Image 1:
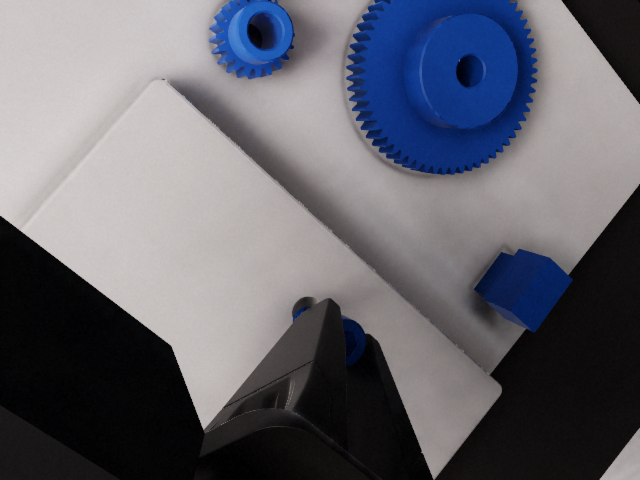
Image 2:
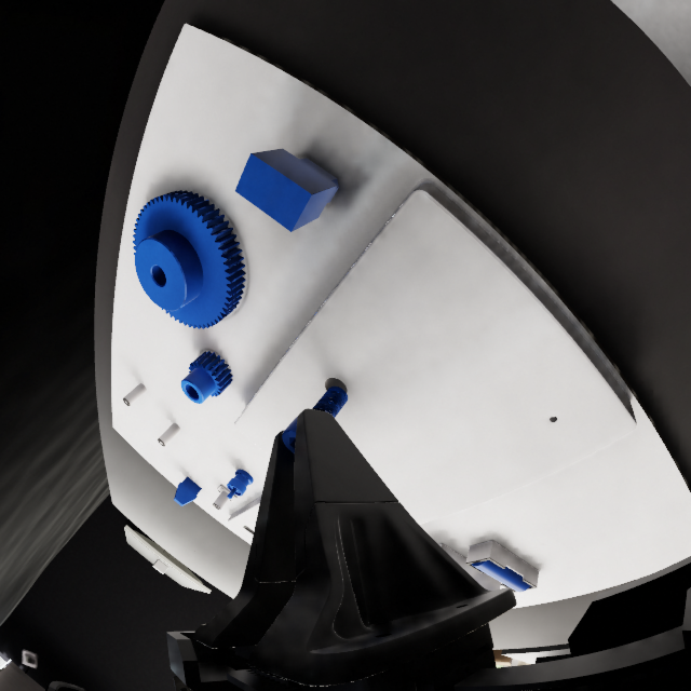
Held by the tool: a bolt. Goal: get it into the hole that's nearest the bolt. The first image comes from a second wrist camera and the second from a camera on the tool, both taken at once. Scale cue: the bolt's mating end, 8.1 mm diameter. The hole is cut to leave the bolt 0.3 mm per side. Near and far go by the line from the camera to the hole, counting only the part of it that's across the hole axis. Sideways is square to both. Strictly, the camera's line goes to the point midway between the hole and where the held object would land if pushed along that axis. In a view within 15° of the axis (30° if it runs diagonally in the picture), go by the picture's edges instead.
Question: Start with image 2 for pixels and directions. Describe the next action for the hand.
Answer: Tilt the bolt's back end 4° right, pivoting on its leading end. Shift the bolt 2.2 mm left. Then push it straight in.
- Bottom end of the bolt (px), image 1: [305, 319]
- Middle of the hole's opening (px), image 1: [307, 311]
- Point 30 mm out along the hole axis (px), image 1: [344, 343]
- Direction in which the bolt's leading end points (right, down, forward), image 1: [-0.37, -0.11, 0.92]
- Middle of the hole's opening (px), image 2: [335, 387]
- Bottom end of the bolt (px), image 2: [338, 394]
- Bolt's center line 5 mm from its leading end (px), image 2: [331, 402]
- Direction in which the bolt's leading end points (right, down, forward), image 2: [0.44, -0.49, 0.75]
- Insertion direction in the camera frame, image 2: [0.38, -0.53, 0.76]
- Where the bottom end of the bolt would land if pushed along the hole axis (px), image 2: [340, 391]
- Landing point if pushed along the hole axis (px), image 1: [303, 317]
